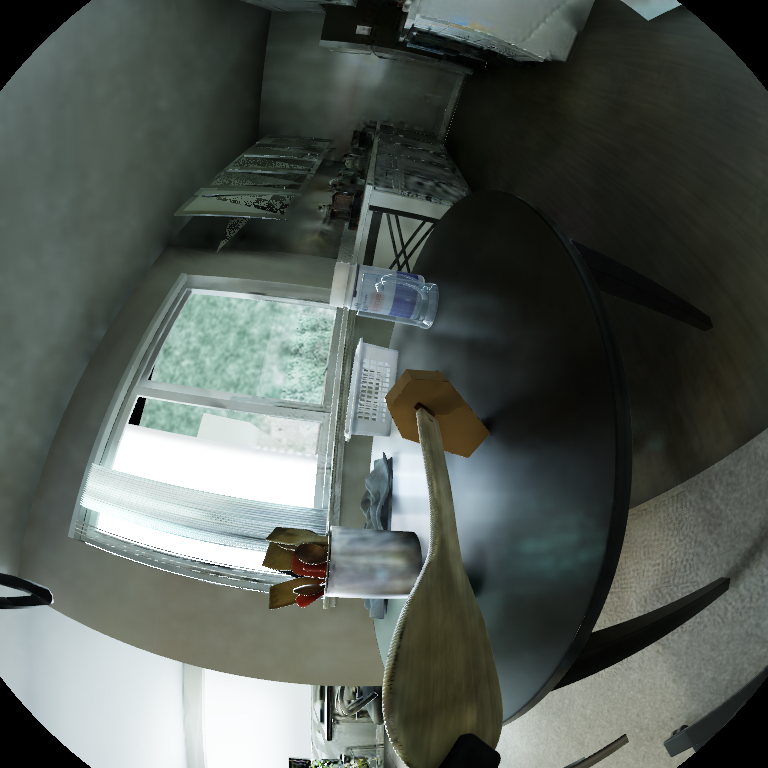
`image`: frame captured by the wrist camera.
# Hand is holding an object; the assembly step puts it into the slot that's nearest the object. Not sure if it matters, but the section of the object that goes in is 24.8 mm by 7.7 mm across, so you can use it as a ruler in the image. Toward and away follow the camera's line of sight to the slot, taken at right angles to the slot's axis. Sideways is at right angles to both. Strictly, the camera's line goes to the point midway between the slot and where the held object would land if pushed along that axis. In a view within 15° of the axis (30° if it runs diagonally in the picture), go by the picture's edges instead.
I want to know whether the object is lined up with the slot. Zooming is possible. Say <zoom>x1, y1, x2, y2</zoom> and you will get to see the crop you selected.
<zoom>380, 390, 480, 490</zoom>
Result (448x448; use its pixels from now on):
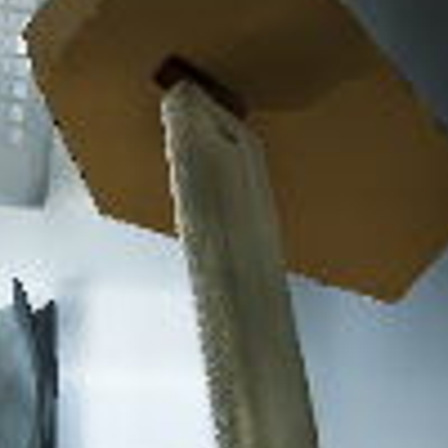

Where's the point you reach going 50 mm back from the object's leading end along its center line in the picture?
(222, 218)

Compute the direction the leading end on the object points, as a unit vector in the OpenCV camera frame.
[0.07, -0.31, 0.95]

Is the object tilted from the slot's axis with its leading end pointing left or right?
Right

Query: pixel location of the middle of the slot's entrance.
(202, 93)

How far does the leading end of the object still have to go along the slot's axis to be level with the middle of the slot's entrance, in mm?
8.1 mm

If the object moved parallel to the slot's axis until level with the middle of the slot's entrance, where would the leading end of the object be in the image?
(203, 100)

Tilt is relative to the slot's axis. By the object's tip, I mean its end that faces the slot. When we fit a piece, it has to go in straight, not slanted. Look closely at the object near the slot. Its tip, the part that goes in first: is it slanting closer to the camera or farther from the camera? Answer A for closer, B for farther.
B

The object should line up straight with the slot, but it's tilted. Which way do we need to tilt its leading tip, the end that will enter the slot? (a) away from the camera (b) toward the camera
b

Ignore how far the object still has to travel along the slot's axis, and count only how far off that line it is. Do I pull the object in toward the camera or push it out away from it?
Pull it in toward the camera, 1.9 mm.

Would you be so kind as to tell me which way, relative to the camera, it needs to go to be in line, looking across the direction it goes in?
Toward the camera
